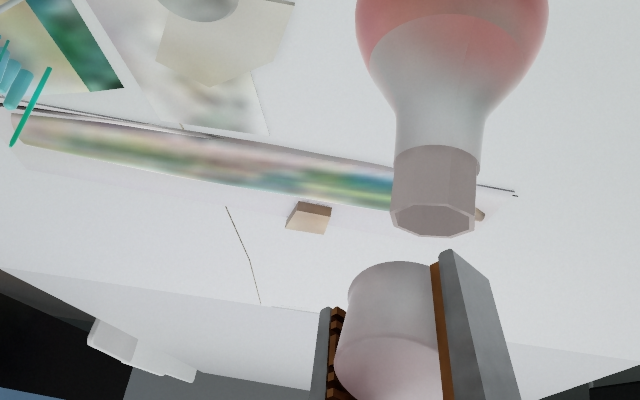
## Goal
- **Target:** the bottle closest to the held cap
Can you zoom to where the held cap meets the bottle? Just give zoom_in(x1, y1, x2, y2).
zoom_in(270, 110, 560, 400)
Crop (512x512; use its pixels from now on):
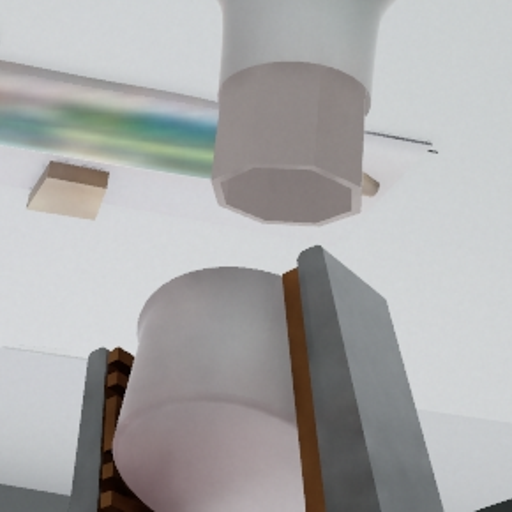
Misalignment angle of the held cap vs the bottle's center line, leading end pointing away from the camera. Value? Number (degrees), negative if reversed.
28
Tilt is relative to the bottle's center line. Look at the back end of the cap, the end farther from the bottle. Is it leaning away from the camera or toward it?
Toward it
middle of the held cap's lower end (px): (241, 347)
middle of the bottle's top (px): (285, 196)
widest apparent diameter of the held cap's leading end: 219 px
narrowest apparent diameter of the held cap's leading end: 149 px
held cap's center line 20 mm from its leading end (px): (225, 460)
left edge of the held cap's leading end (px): (136, 332)
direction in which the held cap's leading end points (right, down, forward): [0.24, -0.57, 0.79]
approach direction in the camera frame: [0.17, -0.89, 0.43]
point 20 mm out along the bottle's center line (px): (275, 318)
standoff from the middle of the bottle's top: 25.0 mm
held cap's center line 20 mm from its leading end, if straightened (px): (228, 488)
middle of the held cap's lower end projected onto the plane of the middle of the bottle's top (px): (256, 194)
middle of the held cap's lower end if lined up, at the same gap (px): (273, 351)
